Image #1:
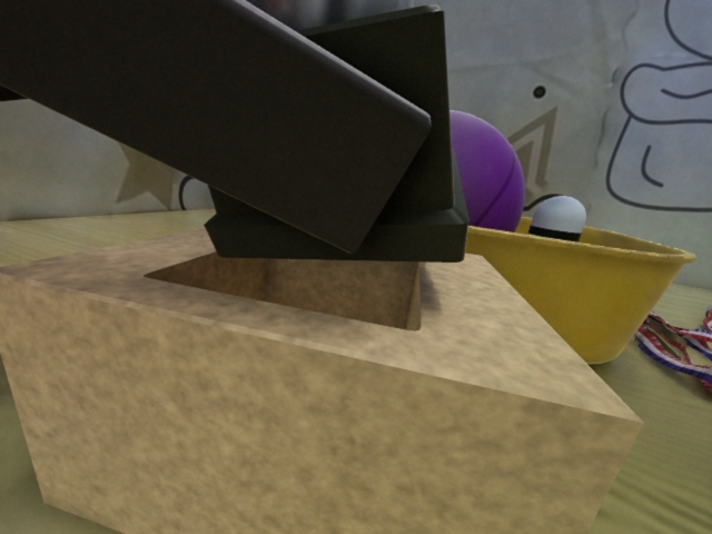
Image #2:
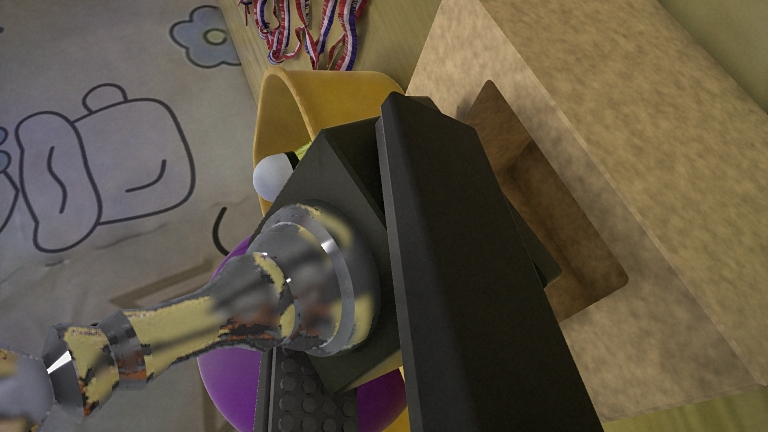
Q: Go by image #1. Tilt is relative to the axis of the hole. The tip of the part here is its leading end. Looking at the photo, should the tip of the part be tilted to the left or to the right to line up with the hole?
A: To the left.
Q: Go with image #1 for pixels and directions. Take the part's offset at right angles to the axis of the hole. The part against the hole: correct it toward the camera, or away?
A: toward the camera
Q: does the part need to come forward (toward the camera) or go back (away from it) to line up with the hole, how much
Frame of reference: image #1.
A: forward, 6.3 mm
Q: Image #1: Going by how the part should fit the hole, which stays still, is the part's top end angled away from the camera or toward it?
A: The top end is angled 18 degrees toward the camera.
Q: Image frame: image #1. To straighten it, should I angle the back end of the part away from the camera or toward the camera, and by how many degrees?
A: Away from the camera, 18 degrees
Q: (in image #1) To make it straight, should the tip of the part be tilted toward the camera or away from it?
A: The tip should be tilted 18° toward the camera.
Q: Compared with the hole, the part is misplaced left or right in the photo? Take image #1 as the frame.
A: Right
